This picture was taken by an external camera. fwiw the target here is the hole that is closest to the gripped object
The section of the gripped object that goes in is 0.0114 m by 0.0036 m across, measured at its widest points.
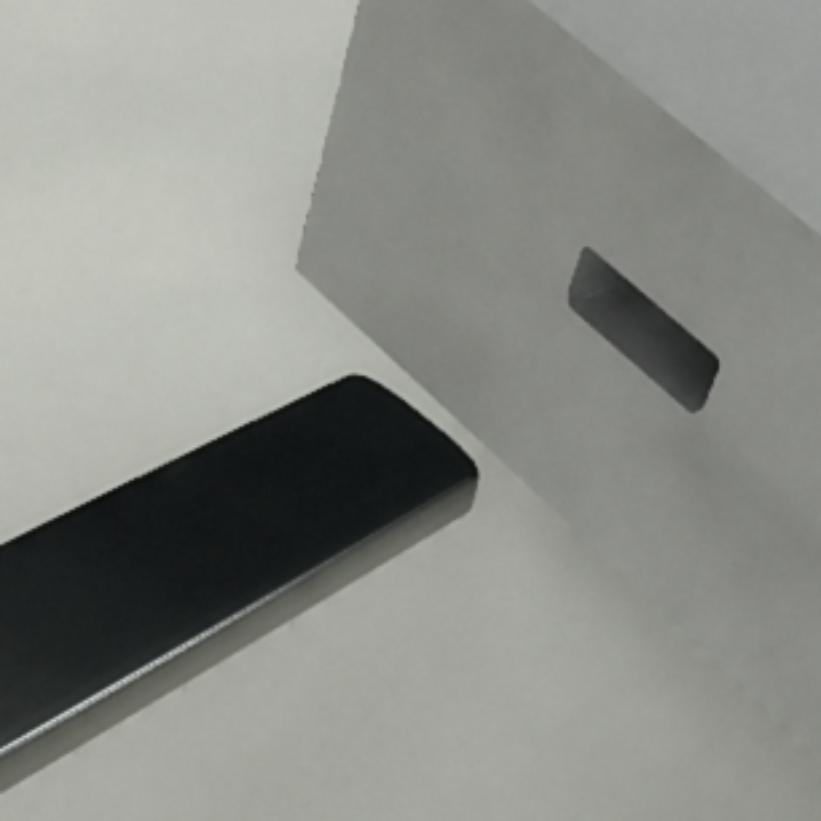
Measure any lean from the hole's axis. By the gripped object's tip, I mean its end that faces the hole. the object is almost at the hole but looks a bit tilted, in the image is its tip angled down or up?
its tip is angled up.
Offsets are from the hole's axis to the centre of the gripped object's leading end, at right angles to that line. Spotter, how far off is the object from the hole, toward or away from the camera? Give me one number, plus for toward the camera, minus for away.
+3 mm
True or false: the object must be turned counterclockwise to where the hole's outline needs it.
False
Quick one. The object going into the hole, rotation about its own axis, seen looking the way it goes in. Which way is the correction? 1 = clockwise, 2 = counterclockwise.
1
